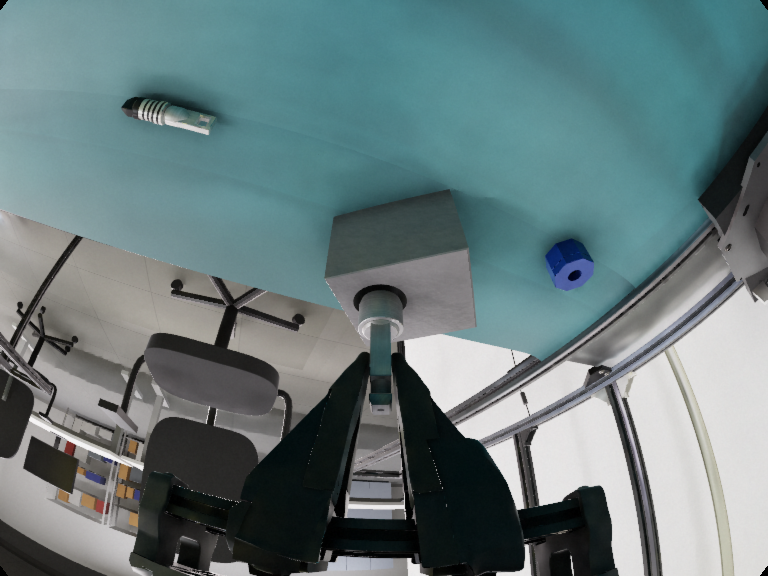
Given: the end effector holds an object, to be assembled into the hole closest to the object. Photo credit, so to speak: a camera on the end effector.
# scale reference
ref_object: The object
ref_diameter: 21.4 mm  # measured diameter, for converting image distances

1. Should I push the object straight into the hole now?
Yes. It's lined up and straight, so push it straight in.

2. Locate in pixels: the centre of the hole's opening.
(380, 302)

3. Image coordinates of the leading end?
(380, 302)

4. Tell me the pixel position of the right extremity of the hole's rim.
(407, 301)

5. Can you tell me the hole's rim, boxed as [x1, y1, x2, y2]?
[353, 284, 407, 318]

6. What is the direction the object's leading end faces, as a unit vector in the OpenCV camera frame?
[-0.01, -0.76, 0.65]

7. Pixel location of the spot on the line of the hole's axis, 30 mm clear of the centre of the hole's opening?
(381, 354)

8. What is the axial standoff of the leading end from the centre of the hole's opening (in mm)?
0.3

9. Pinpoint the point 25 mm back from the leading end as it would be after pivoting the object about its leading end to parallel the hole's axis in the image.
(381, 345)

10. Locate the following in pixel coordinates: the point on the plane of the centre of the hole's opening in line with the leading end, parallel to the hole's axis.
(380, 301)
